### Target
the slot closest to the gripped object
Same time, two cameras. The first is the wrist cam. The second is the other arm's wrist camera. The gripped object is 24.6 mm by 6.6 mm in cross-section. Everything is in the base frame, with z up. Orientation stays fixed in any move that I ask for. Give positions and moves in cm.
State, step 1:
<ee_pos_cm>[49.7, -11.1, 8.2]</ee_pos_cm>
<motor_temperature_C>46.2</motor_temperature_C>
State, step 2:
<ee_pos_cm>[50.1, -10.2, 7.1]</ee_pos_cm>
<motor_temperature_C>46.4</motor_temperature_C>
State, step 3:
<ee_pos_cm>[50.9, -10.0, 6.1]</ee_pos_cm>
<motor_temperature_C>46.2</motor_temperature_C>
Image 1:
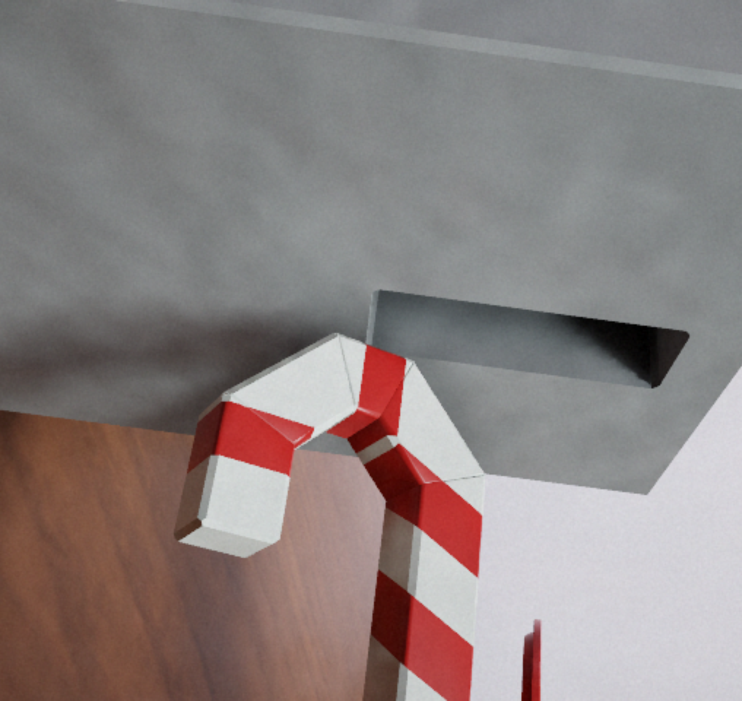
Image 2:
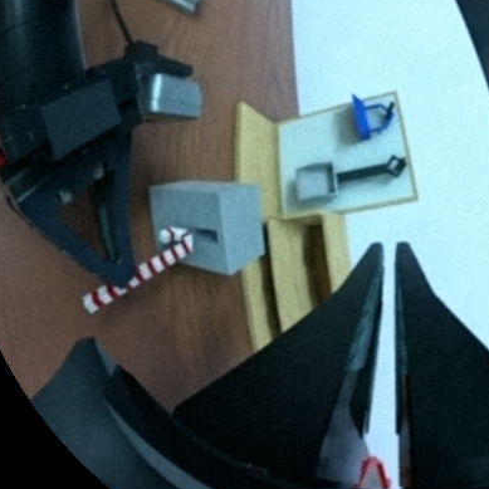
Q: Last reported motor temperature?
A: 46.2 C
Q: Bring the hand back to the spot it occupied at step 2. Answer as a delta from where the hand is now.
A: [-0.8, -0.2, 1.0]
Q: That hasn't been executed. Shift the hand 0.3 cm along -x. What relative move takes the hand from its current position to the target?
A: [-0.3, 0.0, 0.0]
